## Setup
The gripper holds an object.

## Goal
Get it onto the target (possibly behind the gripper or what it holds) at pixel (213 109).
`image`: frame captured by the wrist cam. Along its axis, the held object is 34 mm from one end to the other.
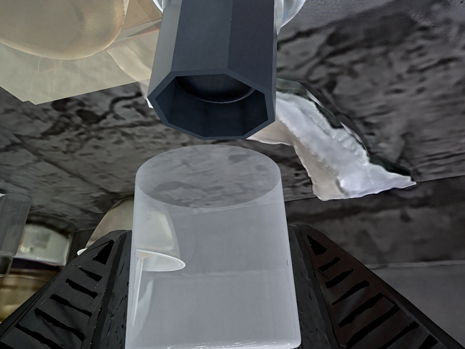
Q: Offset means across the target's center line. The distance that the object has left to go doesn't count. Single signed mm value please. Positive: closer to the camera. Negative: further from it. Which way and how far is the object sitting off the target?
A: -13
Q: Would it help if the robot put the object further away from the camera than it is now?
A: No
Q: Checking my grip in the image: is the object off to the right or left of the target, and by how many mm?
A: Right, 1 mm
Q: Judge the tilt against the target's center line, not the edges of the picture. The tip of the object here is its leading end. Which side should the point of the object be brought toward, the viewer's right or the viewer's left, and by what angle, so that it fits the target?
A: The viewer's right, 6.7°
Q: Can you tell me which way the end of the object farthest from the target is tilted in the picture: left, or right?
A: Right
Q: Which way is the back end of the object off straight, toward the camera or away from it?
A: Toward the camera, by 2.7°.
